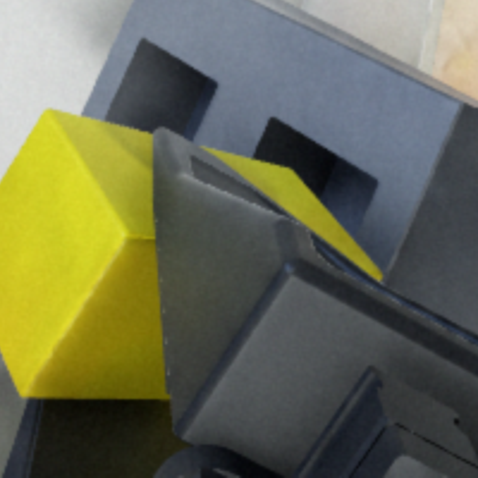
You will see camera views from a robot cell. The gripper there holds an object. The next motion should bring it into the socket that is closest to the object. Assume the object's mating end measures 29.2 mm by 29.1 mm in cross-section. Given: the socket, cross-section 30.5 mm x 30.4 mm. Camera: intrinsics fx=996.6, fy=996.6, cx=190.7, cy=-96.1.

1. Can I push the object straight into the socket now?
Not yet. Twist the object 13° anticlockwise, as seen from its back end. Shift the object 11.0 mm toward the top of the picture and 6.4 mm further from the camera. Then push it straight in.
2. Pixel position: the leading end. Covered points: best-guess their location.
[293, 280]
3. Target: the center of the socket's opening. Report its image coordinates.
[290, 217]
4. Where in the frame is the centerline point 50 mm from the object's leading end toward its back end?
[86, 253]
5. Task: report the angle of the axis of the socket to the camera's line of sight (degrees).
39°
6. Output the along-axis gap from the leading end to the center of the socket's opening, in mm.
4.3 mm
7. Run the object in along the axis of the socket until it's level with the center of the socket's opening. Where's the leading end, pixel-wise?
[307, 282]
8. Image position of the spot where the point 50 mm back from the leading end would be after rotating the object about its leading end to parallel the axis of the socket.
[91, 247]
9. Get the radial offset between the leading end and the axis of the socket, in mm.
12.7 mm
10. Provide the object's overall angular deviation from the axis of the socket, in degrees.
2°
